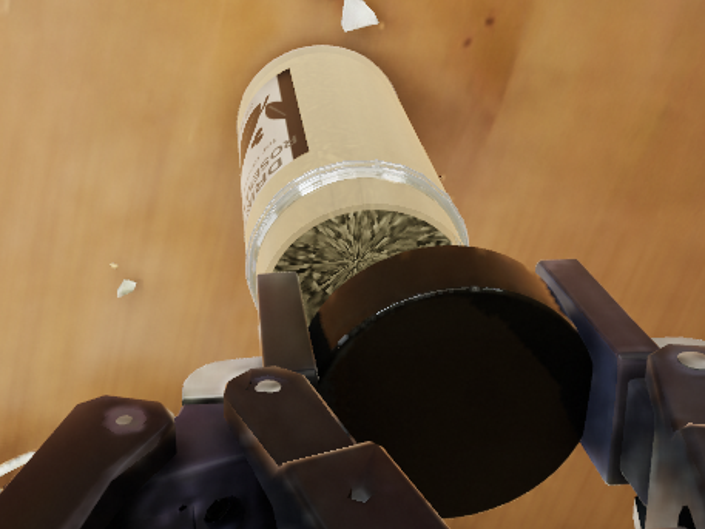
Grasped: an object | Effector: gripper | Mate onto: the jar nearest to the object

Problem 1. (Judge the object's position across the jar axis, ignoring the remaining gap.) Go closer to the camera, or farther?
Closer.

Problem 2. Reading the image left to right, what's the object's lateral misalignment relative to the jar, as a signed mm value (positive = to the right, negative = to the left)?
+7 mm
